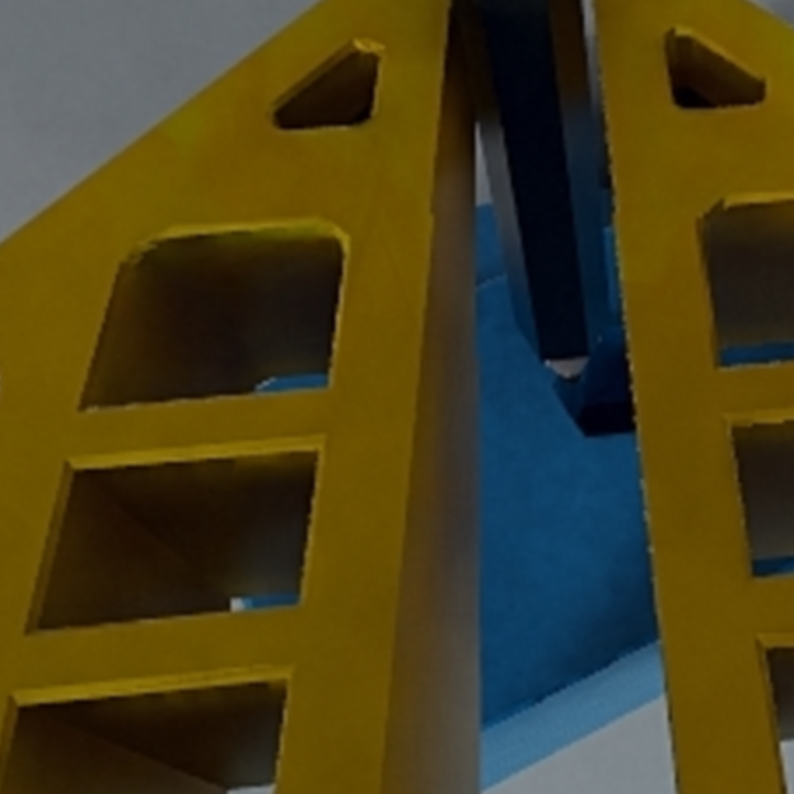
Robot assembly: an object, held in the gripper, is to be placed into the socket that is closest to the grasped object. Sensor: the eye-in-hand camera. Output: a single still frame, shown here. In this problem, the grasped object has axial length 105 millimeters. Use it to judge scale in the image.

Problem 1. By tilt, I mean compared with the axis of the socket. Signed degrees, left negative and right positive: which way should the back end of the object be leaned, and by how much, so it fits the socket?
+2.1°
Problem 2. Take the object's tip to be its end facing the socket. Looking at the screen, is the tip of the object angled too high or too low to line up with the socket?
Too low
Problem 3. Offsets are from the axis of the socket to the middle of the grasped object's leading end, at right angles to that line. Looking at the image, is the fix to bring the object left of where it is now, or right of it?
The fix is to bring it right.
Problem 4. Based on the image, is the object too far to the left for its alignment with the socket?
Yes
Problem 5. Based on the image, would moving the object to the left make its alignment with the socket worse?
Yes
